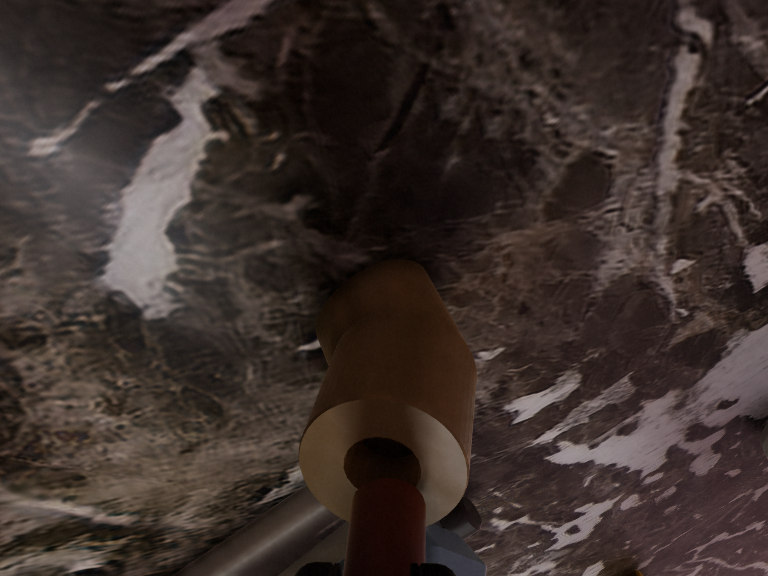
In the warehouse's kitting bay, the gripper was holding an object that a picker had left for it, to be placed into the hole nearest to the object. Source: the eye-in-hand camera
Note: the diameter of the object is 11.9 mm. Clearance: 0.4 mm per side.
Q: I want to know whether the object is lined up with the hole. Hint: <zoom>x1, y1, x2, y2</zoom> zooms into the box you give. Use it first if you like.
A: <zoom>260, 356, 480, 576</zoom>
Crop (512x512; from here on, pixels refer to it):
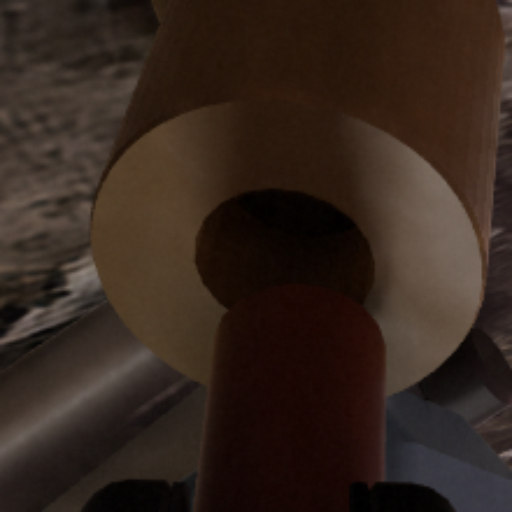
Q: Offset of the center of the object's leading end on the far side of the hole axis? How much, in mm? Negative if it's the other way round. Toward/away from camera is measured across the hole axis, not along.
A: 4.0
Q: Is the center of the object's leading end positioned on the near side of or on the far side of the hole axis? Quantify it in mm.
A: far side, 4.0 mm
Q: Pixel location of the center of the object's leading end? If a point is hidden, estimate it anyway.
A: [300, 337]
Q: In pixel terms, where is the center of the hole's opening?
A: [283, 262]
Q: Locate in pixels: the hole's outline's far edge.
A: [269, 329]
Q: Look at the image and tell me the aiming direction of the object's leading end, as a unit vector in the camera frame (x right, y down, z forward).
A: [0.05, -0.48, 0.88]
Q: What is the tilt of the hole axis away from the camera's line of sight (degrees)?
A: 42 degrees
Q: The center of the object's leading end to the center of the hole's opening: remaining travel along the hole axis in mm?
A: 2.7 mm
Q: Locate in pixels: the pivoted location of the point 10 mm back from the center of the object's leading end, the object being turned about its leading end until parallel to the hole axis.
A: [278, 444]
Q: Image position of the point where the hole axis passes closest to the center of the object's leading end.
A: [278, 287]
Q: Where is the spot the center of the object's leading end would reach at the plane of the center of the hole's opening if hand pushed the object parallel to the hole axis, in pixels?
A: [305, 310]
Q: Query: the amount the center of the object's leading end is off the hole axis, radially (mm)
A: 4.5 mm
